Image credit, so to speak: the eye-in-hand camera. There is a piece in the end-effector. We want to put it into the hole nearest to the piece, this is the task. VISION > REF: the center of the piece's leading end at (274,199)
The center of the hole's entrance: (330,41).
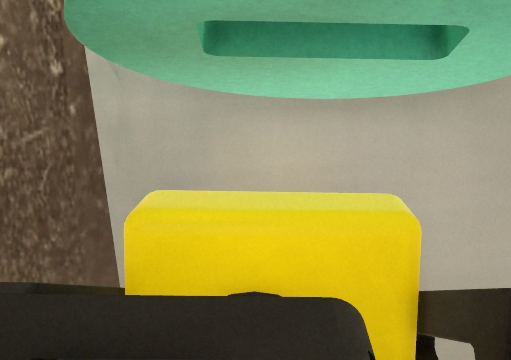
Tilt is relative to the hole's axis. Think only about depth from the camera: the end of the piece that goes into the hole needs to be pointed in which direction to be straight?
Away from the camera
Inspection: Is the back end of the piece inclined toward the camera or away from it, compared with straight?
The back end is inclined 17° away from the camera.
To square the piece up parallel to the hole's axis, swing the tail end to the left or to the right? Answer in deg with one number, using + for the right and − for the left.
+1
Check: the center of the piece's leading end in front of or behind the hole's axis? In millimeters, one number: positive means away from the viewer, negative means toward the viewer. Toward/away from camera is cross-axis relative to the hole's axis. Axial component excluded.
-12.5
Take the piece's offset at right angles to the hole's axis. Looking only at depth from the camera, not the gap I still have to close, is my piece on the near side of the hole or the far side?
It's on the near side.
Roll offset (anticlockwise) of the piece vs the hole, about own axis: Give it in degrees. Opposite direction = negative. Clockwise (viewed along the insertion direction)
+1
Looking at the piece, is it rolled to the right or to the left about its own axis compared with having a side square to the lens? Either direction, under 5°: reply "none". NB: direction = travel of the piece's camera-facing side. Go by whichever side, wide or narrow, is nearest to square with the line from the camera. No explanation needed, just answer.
none
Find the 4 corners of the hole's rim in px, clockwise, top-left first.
(194,19), (474,25), (443,60), (204,55)
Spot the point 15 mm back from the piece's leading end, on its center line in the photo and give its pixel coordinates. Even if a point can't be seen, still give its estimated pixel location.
(273,260)
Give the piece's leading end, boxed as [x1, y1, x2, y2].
[126, 187, 418, 214]
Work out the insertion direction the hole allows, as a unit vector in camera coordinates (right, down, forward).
[0.01, -0.99, 0.12]
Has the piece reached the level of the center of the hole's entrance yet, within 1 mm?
no
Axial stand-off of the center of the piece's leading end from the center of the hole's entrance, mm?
43.2 mm
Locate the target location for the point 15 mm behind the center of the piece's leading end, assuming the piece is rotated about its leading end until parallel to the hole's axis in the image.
(273,262)
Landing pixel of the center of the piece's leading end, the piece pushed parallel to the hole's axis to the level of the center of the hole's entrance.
(275,26)
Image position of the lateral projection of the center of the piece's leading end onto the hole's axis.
(330,204)
